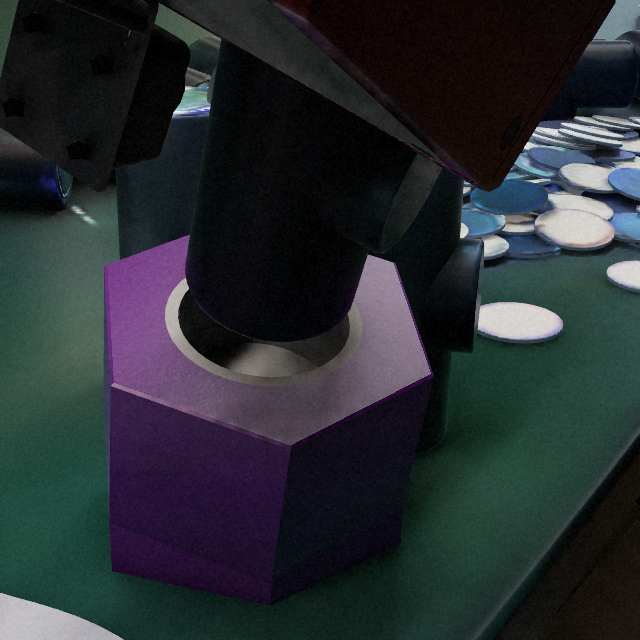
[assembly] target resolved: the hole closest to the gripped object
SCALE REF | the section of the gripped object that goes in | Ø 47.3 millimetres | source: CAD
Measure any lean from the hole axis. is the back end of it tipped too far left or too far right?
right
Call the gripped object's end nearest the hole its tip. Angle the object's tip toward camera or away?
toward
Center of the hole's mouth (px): (264, 318)
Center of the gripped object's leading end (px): (269, 281)
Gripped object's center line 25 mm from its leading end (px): (285, 215)
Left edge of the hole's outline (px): (178, 308)
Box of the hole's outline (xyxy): [178, 265, 349, 376]
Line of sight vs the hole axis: 50.0 deg
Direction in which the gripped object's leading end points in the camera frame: [-0.19, 0.67, 0.72]
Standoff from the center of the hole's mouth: 13.4 mm
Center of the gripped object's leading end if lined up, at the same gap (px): (268, 281)
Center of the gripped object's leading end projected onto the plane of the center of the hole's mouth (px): (265, 318)
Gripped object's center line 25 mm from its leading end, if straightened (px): (278, 207)
